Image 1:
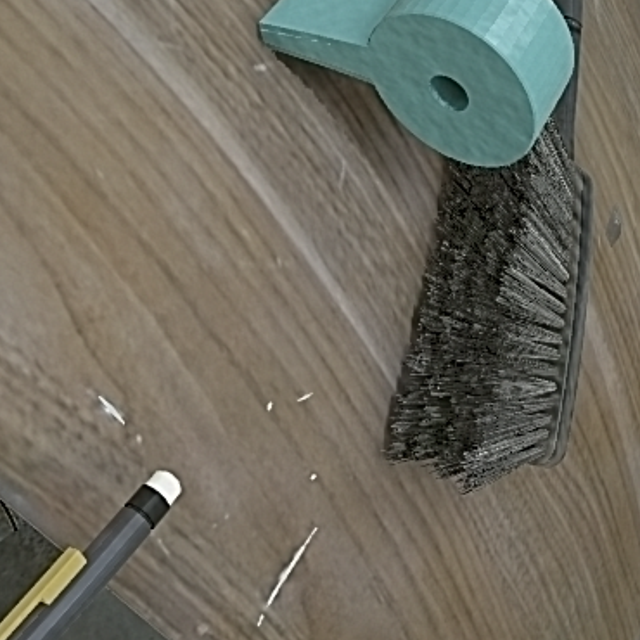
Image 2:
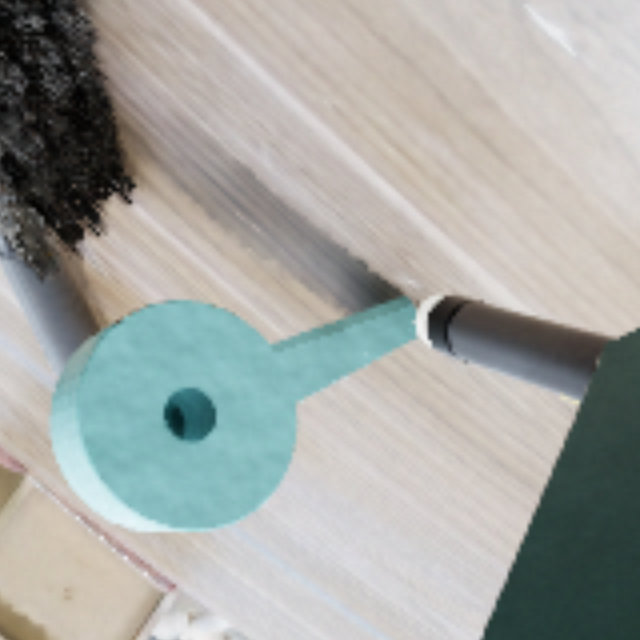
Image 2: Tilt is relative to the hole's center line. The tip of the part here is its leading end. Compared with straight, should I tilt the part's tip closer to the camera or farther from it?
Closer to the camera.

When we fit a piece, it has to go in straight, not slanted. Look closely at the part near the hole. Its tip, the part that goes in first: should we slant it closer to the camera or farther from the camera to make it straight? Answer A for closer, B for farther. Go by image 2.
A

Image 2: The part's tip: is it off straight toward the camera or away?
Away, by 5°.

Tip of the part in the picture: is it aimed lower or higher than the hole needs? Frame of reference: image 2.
higher

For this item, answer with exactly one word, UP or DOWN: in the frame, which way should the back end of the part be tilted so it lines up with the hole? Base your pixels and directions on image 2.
UP

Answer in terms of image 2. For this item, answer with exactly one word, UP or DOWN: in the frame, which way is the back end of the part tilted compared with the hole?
DOWN

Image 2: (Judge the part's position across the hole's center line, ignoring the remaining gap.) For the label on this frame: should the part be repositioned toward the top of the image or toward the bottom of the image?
Bottom

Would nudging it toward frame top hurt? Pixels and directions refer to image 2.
Yes

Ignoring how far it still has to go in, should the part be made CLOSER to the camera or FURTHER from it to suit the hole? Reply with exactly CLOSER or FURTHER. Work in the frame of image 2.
FURTHER

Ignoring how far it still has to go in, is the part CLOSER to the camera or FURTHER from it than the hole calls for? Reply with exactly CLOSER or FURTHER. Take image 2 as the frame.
CLOSER
